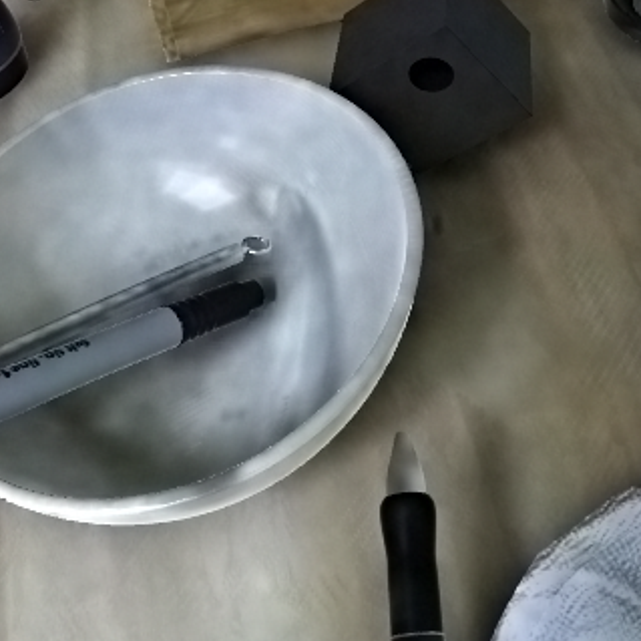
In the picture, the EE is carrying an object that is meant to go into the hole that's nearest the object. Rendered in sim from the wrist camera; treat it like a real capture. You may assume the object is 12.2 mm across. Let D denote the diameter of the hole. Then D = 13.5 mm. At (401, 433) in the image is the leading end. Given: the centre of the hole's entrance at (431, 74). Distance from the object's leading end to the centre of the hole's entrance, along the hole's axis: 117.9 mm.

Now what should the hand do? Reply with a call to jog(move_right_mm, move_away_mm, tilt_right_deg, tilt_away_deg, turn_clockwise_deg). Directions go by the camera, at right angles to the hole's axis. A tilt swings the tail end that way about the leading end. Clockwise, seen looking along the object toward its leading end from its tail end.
jog(0.2, -2.5, -8, -8, 0)
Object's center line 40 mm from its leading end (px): (415, 612)
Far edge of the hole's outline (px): (430, 91)
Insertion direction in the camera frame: [0.06, -0.87, 0.50]
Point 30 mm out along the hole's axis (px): (425, 144)
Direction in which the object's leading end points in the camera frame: [-0.08, -0.93, 0.37]
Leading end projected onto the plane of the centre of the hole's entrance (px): (430, 81)
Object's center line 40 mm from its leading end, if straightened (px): (388, 606)
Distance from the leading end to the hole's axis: 2.5 mm
